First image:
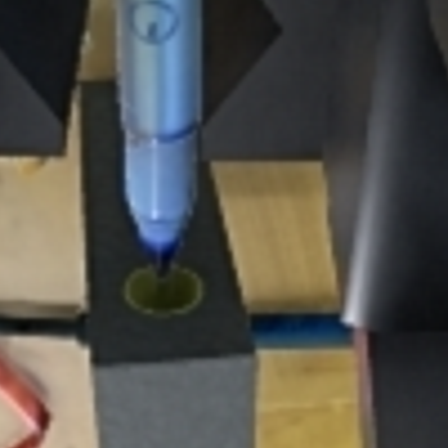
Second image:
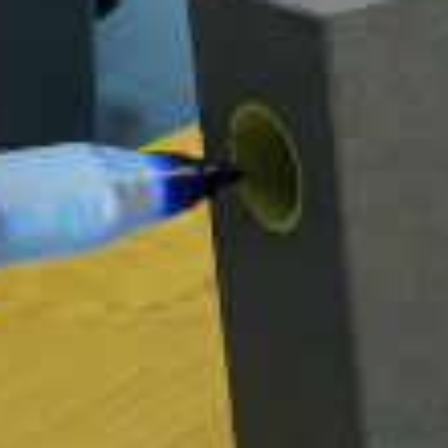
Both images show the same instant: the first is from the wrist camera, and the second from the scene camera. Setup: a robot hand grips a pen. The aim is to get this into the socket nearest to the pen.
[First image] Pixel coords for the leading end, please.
[162, 281]
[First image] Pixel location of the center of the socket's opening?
[163, 289]
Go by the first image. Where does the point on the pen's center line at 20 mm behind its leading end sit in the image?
[161, 170]
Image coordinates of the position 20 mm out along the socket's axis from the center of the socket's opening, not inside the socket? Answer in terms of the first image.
[160, 172]
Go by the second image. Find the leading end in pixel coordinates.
[250, 170]
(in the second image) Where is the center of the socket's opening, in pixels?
[265, 166]
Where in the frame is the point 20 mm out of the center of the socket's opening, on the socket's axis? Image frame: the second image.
[57, 220]
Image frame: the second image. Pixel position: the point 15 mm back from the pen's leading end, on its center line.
[93, 195]
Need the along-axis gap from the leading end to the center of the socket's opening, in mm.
1.6
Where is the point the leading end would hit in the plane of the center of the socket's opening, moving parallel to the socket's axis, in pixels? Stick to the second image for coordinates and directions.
[265, 166]
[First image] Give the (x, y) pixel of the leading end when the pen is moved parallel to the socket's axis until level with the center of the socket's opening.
[163, 289]
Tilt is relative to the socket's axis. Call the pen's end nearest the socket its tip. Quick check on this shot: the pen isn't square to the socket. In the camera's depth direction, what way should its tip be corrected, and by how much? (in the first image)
Toward the camera, 5°
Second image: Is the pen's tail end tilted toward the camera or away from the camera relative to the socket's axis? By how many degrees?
2 degrees toward
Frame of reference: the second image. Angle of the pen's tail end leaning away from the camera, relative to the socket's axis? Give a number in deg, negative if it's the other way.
-2
